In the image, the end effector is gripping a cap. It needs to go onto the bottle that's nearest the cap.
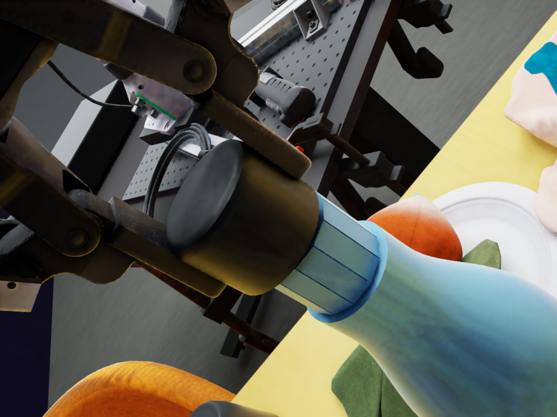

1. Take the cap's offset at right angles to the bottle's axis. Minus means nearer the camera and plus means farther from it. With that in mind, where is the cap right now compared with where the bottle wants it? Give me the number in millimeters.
-1 mm
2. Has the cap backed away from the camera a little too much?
No
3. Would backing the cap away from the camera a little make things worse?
No
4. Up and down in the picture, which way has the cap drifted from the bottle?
Down
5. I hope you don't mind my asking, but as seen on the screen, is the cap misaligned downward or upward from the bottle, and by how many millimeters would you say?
Downward, 3 mm
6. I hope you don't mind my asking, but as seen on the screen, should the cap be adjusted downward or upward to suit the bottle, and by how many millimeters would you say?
Upward, 3 mm
